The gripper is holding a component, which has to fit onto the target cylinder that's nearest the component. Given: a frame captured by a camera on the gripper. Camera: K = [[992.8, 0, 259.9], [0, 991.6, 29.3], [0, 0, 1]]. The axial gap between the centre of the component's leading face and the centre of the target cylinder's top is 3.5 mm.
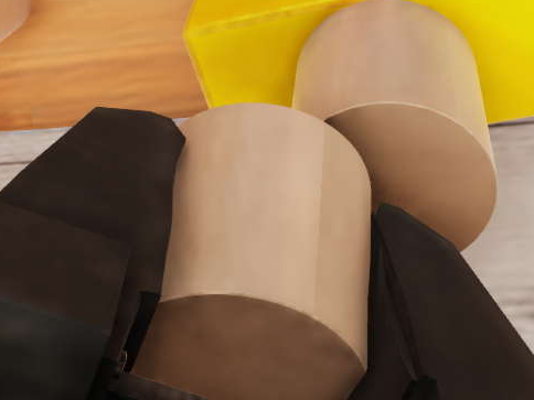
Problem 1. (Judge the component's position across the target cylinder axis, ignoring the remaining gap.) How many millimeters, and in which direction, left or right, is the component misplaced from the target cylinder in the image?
17 mm, left
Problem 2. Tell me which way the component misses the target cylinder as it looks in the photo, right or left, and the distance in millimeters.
Left, 17 millimeters
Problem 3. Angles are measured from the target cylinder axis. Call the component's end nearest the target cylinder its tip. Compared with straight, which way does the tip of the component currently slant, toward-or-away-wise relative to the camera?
Toward the camera
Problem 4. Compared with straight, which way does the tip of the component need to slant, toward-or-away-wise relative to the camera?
Away from the camera
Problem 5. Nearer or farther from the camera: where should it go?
farther
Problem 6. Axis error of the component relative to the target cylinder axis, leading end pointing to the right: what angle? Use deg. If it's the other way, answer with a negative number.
-1.1
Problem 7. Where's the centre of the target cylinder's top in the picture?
(388, 192)
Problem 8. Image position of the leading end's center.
(260, 187)
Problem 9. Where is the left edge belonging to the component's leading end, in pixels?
(151, 177)
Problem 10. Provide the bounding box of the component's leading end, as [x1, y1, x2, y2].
[152, 101, 371, 263]
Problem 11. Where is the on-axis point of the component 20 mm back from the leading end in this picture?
(243, 308)
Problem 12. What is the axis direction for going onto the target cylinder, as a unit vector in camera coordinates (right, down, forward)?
[0.11, -0.48, 0.87]
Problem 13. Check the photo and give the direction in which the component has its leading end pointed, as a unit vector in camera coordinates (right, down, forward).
[0.10, -0.56, 0.82]
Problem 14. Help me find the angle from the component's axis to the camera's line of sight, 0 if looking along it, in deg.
43.9
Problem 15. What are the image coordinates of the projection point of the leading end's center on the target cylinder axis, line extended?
(388, 209)
